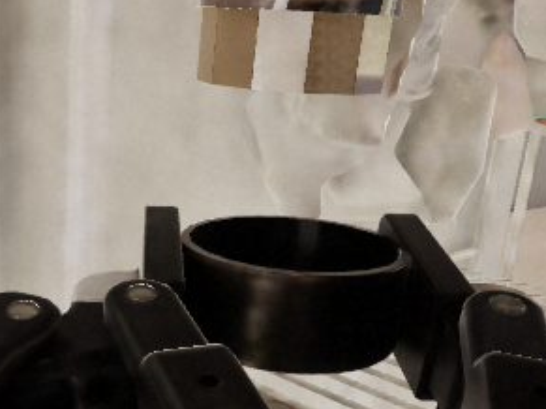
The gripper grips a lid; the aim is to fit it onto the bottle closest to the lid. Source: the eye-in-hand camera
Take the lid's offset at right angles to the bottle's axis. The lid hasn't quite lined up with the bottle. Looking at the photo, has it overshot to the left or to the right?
It has overshot to the right.

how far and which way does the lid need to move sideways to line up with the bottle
5 mm left

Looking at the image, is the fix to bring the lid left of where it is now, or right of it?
The fix is to bring it left.

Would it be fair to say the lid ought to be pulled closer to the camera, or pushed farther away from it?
pushed

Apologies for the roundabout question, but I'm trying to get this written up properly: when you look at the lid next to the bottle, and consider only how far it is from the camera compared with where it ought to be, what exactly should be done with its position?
Move it farther from the camera
